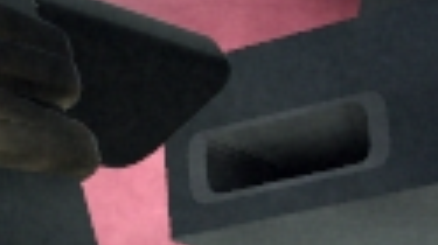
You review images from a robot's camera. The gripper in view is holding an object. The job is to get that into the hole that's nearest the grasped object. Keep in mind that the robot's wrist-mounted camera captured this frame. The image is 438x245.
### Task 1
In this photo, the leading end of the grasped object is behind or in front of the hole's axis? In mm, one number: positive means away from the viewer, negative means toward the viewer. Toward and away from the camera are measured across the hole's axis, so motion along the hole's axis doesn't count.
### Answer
+0.5
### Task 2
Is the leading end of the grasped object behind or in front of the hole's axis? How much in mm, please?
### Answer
Behind, 0.5 mm
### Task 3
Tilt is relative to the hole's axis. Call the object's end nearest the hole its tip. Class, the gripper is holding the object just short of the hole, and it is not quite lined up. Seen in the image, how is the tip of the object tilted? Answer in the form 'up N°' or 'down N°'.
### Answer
up 5°
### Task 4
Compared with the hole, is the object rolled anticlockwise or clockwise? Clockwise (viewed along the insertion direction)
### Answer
Anticlockwise
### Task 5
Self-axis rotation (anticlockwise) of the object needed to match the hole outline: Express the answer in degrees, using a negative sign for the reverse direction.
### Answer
-29
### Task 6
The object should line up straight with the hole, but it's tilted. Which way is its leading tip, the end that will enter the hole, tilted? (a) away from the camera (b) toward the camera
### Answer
a
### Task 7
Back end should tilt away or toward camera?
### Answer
away
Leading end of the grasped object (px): (180, 106)
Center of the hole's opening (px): (285, 148)
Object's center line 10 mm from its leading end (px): (112, 89)
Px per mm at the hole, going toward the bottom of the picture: 12.0
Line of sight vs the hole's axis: 32 degrees
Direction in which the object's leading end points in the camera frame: [0.61, 0.16, 0.77]
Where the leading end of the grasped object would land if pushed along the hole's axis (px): (279, 148)
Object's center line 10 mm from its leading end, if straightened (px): (107, 75)
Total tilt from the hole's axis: 7 degrees
